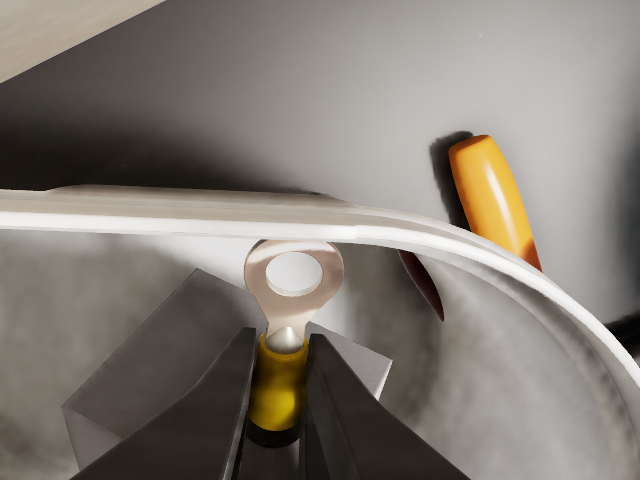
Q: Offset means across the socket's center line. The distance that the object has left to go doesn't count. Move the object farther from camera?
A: Yes
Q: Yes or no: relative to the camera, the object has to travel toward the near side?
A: No
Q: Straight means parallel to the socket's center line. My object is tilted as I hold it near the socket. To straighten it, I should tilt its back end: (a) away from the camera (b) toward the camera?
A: b
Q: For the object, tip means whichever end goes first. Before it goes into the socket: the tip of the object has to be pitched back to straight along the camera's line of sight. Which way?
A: Away from the lens
